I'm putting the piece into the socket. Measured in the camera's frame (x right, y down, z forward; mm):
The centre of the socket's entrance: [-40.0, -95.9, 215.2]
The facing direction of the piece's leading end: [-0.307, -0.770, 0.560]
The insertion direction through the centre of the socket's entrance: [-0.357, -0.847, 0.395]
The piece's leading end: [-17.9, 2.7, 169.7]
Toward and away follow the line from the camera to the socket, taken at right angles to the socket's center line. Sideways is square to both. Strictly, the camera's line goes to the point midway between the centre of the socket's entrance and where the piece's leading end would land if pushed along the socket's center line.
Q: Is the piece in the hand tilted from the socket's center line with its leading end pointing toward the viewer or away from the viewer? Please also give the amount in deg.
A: Away, 11°
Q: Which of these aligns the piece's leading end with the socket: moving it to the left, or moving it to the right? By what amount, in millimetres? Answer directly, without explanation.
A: Right, 18.0 mm
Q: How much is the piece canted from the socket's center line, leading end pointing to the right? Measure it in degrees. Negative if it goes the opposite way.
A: 1
